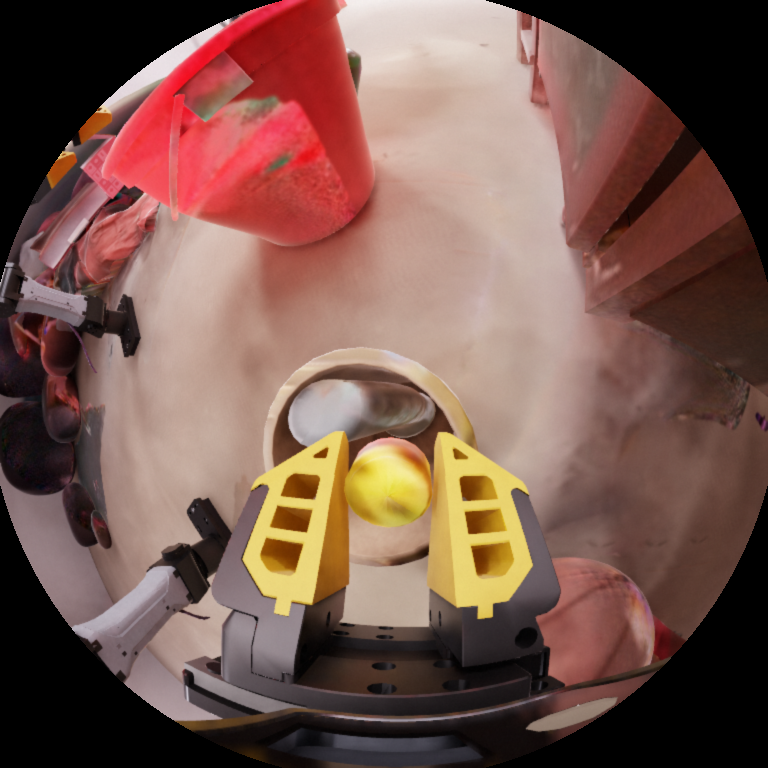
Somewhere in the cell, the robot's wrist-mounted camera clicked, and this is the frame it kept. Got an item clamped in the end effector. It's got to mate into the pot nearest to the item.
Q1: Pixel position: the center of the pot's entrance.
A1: [354, 470]
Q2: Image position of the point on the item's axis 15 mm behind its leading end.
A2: [387, 493]
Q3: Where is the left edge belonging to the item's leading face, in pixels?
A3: [353, 472]
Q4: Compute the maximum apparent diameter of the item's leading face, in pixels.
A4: 77 px
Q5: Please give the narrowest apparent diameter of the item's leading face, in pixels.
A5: 67 px
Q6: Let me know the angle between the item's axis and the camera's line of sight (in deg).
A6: 28°
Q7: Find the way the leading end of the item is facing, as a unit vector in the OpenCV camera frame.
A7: [0.11, -0.15, 0.98]
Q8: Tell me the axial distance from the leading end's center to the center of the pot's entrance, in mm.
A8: 28.6 mm
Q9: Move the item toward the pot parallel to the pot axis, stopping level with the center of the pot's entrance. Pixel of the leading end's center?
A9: [405, 455]
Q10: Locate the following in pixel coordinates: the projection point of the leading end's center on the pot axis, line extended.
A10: [330, 488]
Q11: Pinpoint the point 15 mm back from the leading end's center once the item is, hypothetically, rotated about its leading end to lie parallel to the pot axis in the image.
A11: [380, 487]
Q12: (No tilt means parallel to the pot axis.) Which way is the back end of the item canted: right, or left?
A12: It's canted right.
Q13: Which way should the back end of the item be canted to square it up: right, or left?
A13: It should be canted left.
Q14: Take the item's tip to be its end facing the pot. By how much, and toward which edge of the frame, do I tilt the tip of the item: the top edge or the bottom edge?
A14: 8° toward the bottom edge
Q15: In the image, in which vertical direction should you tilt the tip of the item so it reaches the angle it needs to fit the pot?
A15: Down
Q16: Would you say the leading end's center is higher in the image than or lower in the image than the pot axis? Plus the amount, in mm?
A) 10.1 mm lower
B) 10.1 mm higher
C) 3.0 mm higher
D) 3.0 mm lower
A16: B
